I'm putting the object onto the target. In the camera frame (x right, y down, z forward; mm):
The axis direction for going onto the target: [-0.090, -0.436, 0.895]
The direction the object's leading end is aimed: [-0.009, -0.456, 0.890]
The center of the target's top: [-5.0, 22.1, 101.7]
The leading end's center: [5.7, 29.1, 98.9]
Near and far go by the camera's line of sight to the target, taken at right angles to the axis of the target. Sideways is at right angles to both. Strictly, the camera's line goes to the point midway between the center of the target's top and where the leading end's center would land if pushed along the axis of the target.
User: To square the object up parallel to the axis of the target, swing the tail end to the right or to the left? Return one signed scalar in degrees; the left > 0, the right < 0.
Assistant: -5
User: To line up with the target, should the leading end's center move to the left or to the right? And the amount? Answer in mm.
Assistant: Left, 10 mm
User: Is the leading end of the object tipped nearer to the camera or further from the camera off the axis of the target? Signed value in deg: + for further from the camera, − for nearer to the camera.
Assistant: -1
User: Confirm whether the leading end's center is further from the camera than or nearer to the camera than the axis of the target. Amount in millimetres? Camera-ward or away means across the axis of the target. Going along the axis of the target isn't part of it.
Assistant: Further, 6 mm
